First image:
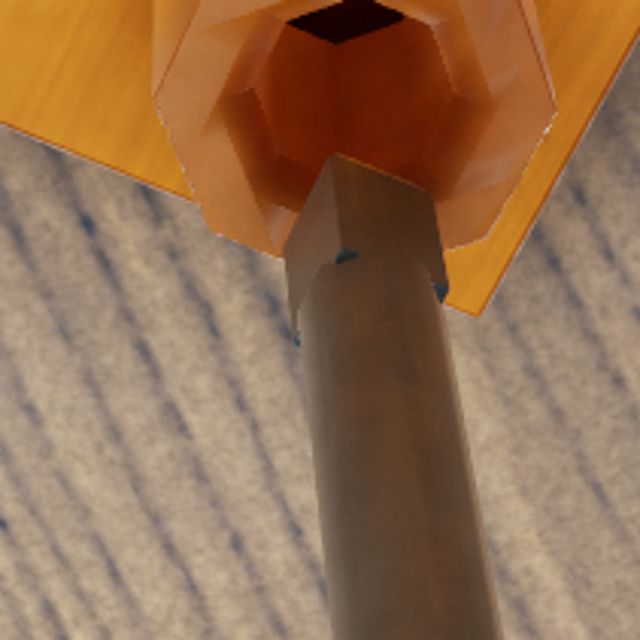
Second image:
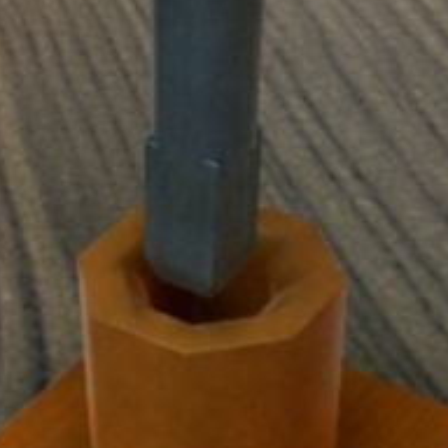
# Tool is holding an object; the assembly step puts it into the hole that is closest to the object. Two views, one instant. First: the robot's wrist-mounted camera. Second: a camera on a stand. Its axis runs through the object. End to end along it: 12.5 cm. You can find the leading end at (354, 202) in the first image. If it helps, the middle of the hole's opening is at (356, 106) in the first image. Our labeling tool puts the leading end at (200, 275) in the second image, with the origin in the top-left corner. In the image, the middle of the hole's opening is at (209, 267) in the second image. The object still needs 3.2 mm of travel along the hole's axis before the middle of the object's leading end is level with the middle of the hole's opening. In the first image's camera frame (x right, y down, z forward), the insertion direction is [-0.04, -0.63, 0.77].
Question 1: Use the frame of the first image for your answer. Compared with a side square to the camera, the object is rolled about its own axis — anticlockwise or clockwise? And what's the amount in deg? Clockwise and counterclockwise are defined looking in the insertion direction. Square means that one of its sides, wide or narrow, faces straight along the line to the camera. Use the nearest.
32.3° clockwise
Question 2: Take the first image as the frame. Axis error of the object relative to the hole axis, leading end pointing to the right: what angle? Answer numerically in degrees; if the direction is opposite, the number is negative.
-1.2
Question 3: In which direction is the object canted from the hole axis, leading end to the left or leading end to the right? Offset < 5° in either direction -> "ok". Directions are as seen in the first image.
ok
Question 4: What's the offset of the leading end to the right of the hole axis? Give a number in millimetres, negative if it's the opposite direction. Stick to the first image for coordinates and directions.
-0.7
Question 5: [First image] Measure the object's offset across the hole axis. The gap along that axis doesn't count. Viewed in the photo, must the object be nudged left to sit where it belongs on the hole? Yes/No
No
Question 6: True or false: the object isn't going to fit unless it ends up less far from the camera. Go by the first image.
True
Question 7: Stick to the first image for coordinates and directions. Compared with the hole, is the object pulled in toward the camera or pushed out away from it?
Pushed out
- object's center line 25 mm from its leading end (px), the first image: (381, 388)
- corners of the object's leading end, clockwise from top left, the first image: (330, 142), (421, 178), (379, 261), (288, 227)
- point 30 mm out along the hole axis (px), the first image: (378, 322)
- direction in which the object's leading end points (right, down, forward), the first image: [-0.06, -0.64, 0.77]
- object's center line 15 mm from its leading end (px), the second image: (203, 142)
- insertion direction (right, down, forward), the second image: [0.02, 0.77, 0.63]
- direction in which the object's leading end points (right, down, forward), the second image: [0.00, 0.77, 0.64]
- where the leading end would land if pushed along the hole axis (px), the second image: (200, 300)
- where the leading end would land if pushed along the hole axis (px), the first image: (352, 181)
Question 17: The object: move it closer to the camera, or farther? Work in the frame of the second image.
Farther
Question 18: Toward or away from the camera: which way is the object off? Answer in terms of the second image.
Toward the camera
